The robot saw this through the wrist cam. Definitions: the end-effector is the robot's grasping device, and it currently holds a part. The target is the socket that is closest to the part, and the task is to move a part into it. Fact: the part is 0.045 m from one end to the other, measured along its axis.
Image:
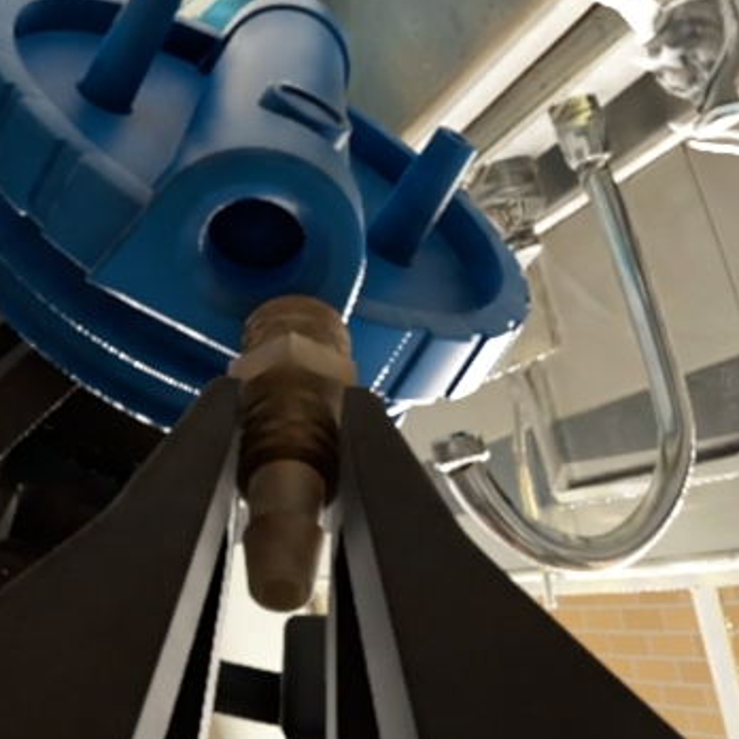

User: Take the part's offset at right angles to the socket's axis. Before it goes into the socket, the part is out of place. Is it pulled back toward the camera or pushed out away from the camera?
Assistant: Pushed out
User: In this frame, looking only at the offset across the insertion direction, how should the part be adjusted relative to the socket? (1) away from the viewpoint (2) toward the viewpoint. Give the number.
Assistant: 2
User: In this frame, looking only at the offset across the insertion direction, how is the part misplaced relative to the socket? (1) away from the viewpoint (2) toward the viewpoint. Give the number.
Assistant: 1
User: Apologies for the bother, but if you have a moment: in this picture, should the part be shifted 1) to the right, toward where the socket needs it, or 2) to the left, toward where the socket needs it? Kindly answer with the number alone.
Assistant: 2
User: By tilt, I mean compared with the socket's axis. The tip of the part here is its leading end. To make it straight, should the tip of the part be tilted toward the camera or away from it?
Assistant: The tip should be tilted 4° away from the camera.
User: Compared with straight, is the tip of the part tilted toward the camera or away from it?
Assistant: The tip is tilted 4° toward the camera.
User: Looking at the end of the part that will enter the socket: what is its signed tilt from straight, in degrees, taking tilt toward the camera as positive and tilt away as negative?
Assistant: 4°
